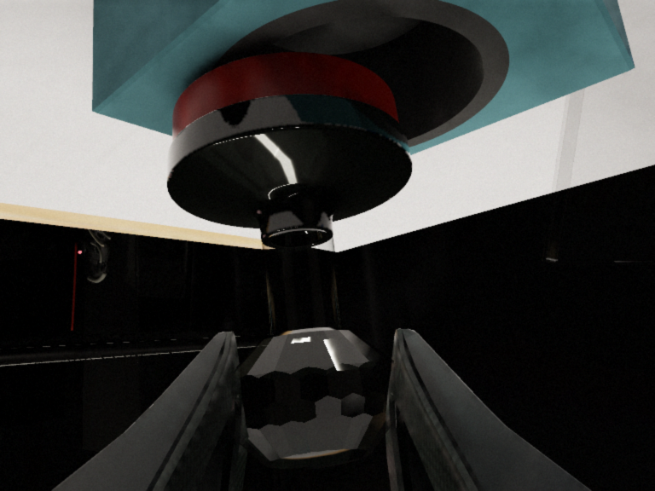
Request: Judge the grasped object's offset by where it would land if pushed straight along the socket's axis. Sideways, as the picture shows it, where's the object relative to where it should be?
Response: Too far left

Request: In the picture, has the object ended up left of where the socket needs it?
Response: Yes

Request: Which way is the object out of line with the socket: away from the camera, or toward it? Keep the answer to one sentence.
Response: It is out of line toward the camera.

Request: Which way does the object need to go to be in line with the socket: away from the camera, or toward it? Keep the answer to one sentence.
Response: It needs to go away from the camera.

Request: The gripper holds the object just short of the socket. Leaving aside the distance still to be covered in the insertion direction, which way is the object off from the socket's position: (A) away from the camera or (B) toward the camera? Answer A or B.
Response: B

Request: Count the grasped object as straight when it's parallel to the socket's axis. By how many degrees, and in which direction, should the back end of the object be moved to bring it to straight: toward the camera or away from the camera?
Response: 4°, away from the camera

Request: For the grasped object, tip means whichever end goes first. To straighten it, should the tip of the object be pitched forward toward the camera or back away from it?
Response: The tip should be pitched forward toward the camera.

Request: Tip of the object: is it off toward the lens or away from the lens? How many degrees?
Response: Away from the lens, 4°
